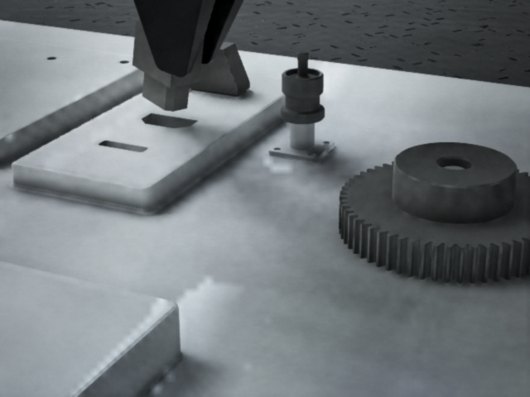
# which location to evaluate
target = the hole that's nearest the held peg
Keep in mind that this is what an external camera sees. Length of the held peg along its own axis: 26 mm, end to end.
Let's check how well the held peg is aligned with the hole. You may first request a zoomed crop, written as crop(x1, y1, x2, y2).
crop(100, 30, 230, 160)
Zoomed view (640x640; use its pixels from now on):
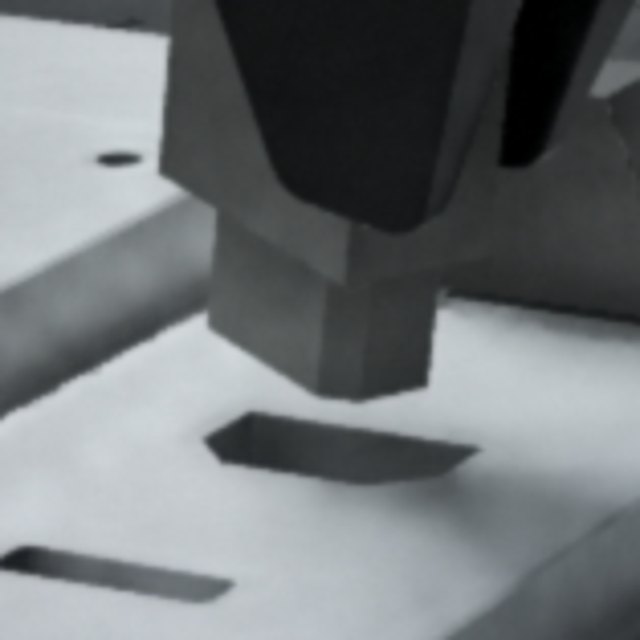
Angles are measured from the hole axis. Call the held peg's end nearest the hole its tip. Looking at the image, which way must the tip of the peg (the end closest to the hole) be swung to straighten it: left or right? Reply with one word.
right
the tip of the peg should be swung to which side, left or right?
right
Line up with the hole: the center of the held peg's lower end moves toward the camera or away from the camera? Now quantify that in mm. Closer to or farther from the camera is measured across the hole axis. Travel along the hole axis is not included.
Toward, 1.3 mm
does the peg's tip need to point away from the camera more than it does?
no
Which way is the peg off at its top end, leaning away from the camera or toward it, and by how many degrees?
Toward the camera, 6°
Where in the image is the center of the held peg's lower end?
(308, 351)
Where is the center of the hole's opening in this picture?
(330, 450)
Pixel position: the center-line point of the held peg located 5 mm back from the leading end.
(314, 284)
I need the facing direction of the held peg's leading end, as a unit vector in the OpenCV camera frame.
[-0.13, 0.87, 0.47]
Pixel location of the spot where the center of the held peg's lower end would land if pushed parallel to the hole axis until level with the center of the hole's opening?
(312, 445)
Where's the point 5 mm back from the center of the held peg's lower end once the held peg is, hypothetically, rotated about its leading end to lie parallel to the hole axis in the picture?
(305, 281)
